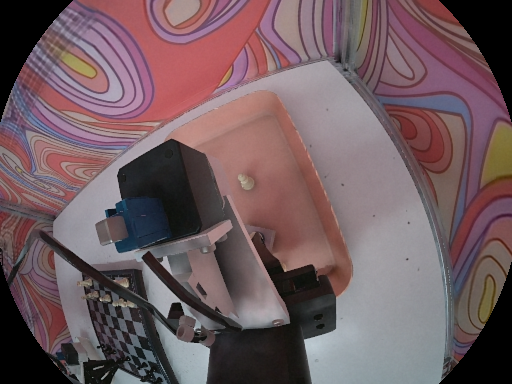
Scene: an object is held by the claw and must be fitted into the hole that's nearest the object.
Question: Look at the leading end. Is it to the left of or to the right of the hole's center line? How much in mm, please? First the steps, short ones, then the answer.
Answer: Leading end at (255, 238), hole at (257, 238)
Gap along the axis ≈ 5.0 mm
Pushed straight in, it lands at (256, 238)
Its miss has a component of 0.5 px left
Scale that way ≈ 0.88 px/mm
Offset = 0.5 / 0.88 = 0.6 mm
=> Left, 0.6 mm
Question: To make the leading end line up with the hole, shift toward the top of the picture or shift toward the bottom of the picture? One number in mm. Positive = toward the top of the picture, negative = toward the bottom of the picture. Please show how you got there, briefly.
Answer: Leading end at (255, 238), hole at (257, 238)
Gap along the axis ≈ 5.0 mm
Pushed straight in, it lands at (256, 238)
Its miss has a component of 0.2 px toward the top of the picture
Scale that way ≈ 0.9 px/mm
Offset = 0.2 / 0.9 = 0.2 mm
=> -0.2
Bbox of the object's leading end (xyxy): [248, 231, 262, 245]
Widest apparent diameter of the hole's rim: 15 px
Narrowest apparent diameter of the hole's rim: 15 px
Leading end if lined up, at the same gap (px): (256, 238)
